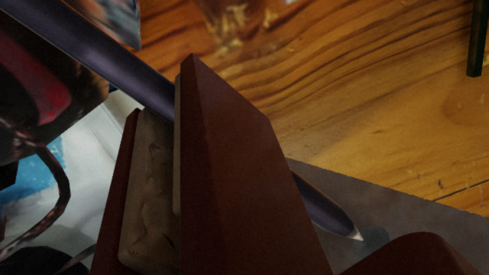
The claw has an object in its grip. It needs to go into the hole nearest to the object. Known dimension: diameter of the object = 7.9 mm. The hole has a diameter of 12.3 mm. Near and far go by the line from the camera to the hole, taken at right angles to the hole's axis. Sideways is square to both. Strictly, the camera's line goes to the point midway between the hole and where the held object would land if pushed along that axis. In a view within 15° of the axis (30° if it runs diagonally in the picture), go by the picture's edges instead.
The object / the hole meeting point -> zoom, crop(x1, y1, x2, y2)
crop(290, 165, 400, 275)
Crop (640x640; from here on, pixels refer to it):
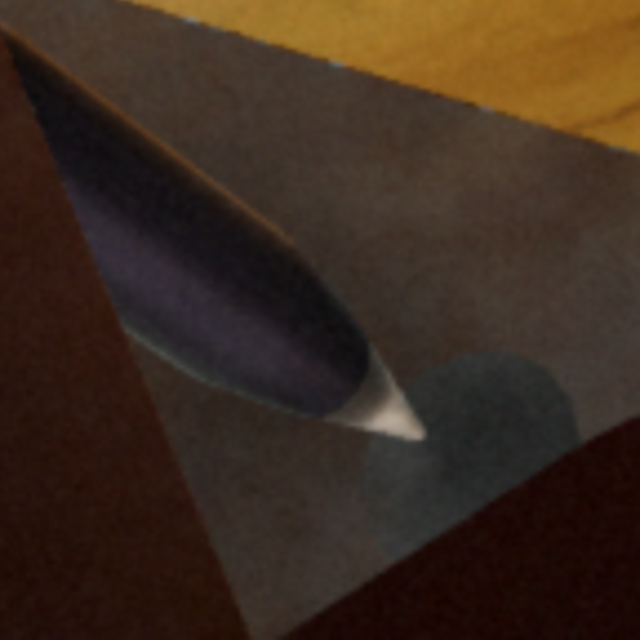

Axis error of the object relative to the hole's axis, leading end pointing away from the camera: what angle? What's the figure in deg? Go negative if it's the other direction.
3.7

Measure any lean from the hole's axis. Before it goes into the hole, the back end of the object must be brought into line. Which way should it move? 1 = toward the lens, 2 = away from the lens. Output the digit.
2

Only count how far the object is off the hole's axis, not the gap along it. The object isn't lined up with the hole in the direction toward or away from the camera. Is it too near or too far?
Too far

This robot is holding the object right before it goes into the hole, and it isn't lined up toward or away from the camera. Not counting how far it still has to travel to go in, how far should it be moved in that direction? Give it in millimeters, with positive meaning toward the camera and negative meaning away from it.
+1.8 mm

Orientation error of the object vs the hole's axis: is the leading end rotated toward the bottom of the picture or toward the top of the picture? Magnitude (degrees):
2.2° up

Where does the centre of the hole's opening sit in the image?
[467, 463]

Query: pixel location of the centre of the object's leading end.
[417, 433]

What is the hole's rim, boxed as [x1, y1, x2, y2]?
[362, 351, 578, 579]

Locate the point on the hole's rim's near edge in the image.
[549, 529]

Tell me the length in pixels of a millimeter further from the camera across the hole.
16.1

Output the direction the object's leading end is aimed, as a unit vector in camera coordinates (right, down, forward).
[0.68, 0.50, 0.54]

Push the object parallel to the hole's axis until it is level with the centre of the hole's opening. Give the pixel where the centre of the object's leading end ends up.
[440, 451]
